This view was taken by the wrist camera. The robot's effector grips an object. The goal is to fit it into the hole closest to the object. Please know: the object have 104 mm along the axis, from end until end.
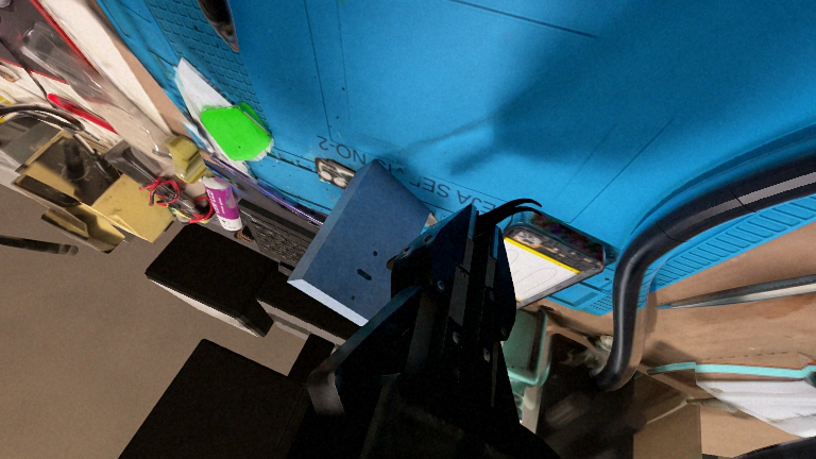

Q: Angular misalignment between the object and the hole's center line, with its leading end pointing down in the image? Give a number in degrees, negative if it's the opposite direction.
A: 11

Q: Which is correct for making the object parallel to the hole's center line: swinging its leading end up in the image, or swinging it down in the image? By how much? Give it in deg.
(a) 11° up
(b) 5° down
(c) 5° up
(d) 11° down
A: a

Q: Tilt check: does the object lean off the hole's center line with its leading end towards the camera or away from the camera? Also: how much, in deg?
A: 4° towards

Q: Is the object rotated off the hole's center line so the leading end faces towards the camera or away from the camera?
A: Towards

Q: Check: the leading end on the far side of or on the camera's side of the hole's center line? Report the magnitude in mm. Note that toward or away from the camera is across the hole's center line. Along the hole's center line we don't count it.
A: 2.6 mm to the far side

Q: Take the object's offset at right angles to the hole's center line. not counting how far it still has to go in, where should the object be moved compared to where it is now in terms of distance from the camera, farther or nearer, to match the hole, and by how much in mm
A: nearer, 2.6 mm
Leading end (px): (388, 267)
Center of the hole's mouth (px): (364, 274)
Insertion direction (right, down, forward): [-0.62, 0.18, 0.76]
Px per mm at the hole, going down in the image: 1.4
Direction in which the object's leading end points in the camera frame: [-0.64, 0.36, 0.68]
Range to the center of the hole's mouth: 23.4 cm
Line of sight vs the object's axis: 41°
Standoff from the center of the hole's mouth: 26.8 mm
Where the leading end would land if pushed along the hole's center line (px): (367, 270)
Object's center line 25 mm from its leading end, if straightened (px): (412, 263)
